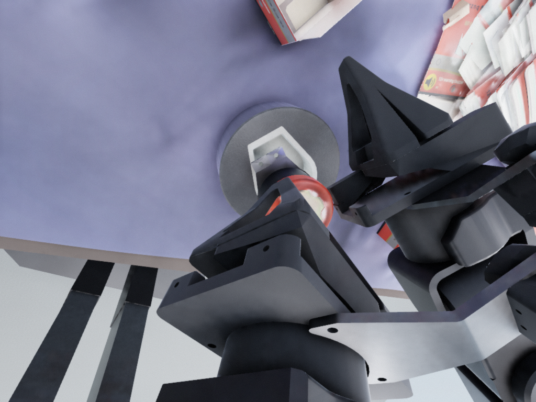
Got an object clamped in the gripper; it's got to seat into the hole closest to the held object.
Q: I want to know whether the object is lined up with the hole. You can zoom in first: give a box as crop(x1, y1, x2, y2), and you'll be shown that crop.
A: crop(190, 100, 350, 260)
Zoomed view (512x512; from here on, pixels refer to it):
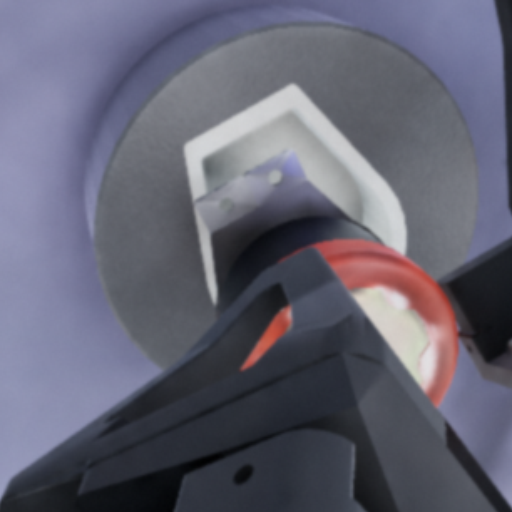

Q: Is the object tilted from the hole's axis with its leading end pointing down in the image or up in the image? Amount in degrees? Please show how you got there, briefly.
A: Leading end at [297, 281]
10 mm back along its center line: [306, 294]
If it were straight, that would be at [308, 297]
The difference has a component of 3.3 px up in the image
At about 3.54 px/mm, that's 3.3 / 3.54 = 0.9 mm
Its rear end leans asin(0.9 / 10) = 5° that way, so its leading end points down in the image
=> 5° down

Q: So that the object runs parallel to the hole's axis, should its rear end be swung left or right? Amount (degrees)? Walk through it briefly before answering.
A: Leading end at [297, 281]
10 mm back along its center line: [306, 294]
If it were straight, that would be at [308, 297]
The difference has a component of 2.3 px left
At about 3.77 px/mm, that's 2.3 / 3.77 = 0.6 mm
Its rear end leans asin(0.6 / 10) = 3° that way, so its leading end points right
=> 3° right
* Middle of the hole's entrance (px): [296, 233]
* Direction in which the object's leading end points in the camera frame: [-0.18, -0.38, 0.91]
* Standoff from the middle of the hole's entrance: 30.0 mm
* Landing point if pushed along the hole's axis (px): [267, 240]
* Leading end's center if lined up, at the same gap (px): [330, 273]
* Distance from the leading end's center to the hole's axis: 9.2 mm
